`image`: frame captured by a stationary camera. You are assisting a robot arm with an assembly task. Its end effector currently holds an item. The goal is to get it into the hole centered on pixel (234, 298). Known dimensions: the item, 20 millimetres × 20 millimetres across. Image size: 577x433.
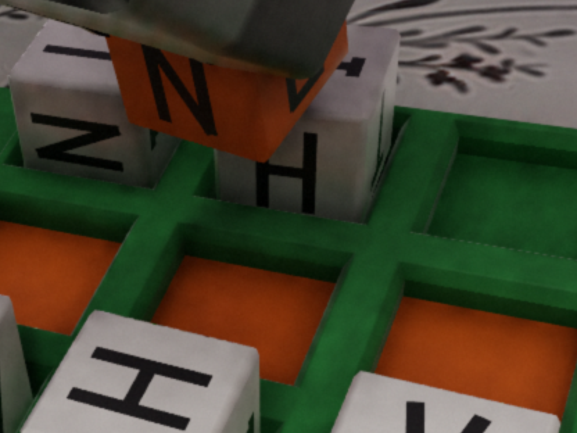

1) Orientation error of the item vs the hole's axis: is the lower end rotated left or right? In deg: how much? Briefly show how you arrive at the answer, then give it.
Lower end at (236, 90)
10 mm back along its center line: (225, 25)
If it were straight, that would be at (235, 17)
The difference has a component of 10.0 px left
At about 8.89 px/mm, that's 10.0 / 8.89 = 1.1 mm
Its top leans asin(1.1 / 10) = 6° that way, so its lower end points right
Answer: 6° right
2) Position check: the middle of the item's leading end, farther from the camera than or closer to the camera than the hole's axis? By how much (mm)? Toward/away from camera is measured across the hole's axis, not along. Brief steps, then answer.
Lower end at (236, 90), hole at (234, 298)
Gap along the axis ≈ 21.5 mm
Pushed straight in, it lands at (239, 223)
Its miss has a component of 74.1 px farther from the camera
Scale that way ≈ 5.27 px/mm
Offset = 74.1 / 5.27 = 14.1 mm
Answer: 14.1 mm farther
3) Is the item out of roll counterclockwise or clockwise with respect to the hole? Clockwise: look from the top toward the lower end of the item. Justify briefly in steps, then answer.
Across its lower end, its midline runs from (167, 71) to (310, 110)
Matched to the hole, that would run from (159, 84) to (318, 96)
So it's rolled about 13° clockwise
Answer: Clockwise
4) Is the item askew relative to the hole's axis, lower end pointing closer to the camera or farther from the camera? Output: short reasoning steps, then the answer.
If it were straight, the item would be seen about 54° from end-on
It's seen about 47° from end-on
Its top leans 54 - 47 = 7° closer to the camera, so its lower end points farther from the camera
Answer: Farther
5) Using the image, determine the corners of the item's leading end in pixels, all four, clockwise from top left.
(210, 18), (353, 52), (266, 170), (124, 126)
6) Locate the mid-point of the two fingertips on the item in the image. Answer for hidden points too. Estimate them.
(239, 1)
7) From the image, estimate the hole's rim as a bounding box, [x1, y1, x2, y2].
[114, 222, 352, 384]
